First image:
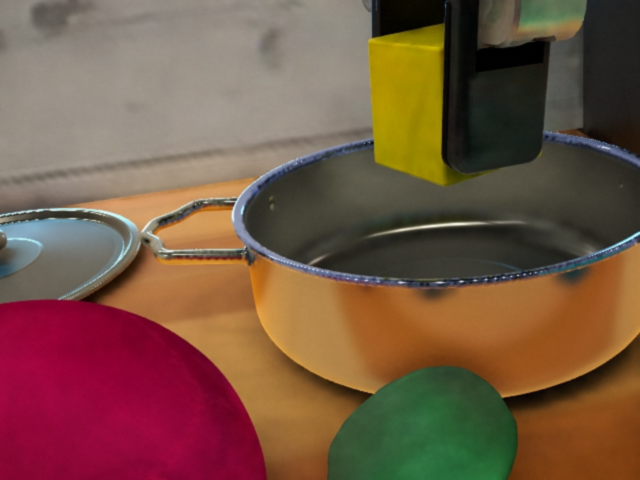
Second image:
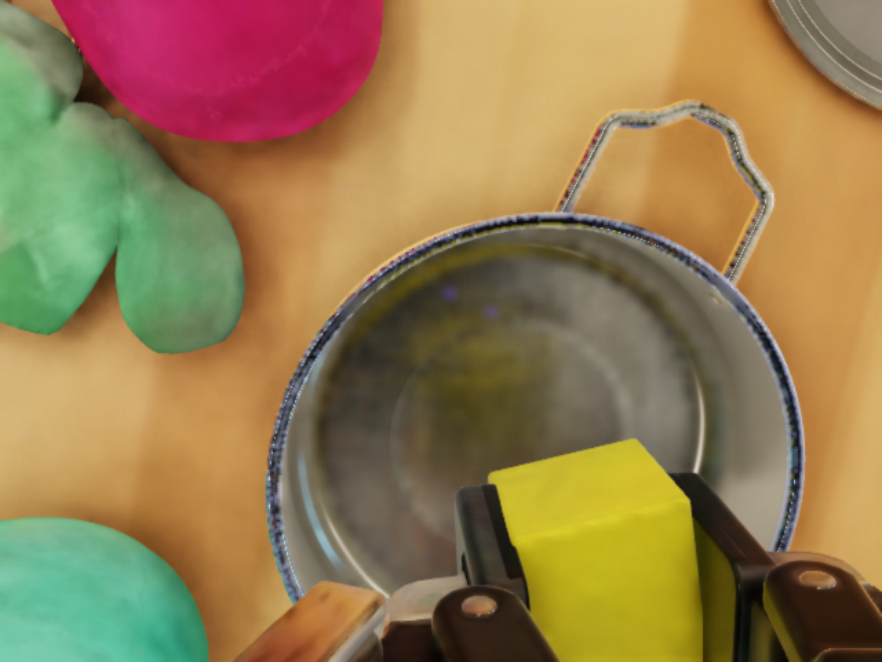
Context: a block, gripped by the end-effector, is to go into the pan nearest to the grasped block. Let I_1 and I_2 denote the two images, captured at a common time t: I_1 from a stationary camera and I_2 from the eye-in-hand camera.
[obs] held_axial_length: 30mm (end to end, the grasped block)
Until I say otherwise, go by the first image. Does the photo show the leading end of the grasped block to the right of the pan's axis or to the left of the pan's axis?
Right

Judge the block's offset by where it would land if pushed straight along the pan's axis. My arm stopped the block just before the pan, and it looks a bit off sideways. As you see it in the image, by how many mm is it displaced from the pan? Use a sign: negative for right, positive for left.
-3.4 mm

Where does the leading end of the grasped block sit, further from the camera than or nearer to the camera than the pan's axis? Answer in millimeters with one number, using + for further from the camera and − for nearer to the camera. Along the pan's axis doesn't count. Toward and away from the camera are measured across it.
6.8
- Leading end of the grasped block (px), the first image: (456,160)
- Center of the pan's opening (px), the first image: (442,186)
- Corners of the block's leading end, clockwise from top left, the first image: (374,163), (467,137), (542,157), (442,189)
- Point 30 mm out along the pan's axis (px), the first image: (436,56)
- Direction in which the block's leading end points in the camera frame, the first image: [0.12, 0.92, 0.38]
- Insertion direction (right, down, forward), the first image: [0.10, 0.92, 0.39]
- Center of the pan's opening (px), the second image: (544,489)
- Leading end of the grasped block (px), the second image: (573,529)
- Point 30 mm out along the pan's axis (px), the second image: (589,559)
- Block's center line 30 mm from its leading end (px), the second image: (627,606)
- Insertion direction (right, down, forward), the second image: [-0.12, -0.19, 0.97]
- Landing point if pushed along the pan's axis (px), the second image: (567,520)
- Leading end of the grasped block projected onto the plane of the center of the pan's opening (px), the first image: (456,176)
